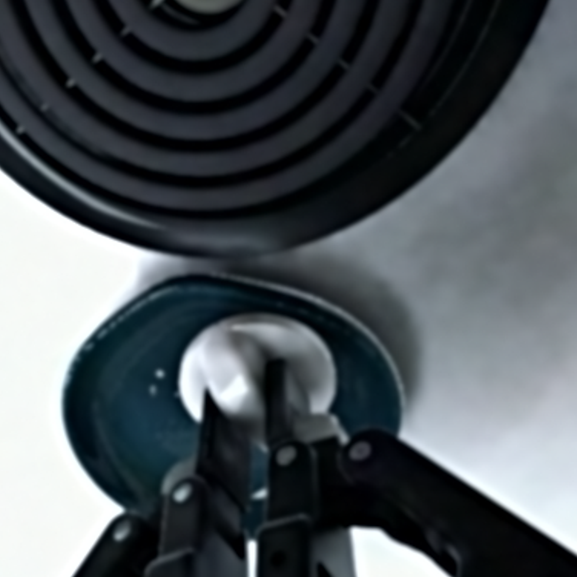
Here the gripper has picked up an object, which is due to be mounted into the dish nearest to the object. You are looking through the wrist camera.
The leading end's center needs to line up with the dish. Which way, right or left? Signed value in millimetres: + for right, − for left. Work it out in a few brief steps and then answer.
Leading end at (256, 376), dish at (228, 431)
Gap along the axis ≈ 10.5 mm
Pushed straight in, it lands at (256, 358)
Its miss has a component of 27.0 px right
Scale that way ≈ 2.74 px/mm
Offset = 27.0 / 2.74 = 9.9 mm
Final answer: -9.9
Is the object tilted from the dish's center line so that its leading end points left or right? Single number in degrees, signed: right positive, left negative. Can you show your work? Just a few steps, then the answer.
Leading end at (256, 376)
20 mm back along its center line: (258, 418)
If it were straight, that would be at (257, 415)
The difference has a component of 0.3 px right
At about 3.28 px/mm, that's 0.3 / 3.28 = 0.1 mm
Its rear end leans asin(0.1 / 20) = 0° that way
Final answer: 0
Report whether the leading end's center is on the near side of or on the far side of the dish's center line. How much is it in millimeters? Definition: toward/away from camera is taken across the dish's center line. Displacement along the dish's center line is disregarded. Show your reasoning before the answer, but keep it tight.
Leading end at (256, 376), dish at (228, 431)
Gap along the axis ≈ 10.5 mm
Pushed straight in, it lands at (256, 358)
Its miss has a component of 72.6 px to the near side
Scale that way ≈ 2.19 px/mm
Offset = 72.6 / 2.19 = 33.2 mm
Final answer: Near side, 33.2 mm
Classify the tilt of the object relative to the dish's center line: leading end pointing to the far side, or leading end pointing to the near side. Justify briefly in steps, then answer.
If it were straight, the object would be seen about 36° from end-on
It's seen about 40° from end-on
Its rear end leans 40 - 36 = 4° to the far side, so its leading end points to the near side
Final answer: Near side
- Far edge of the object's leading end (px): (255, 430)
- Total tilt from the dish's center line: 4°
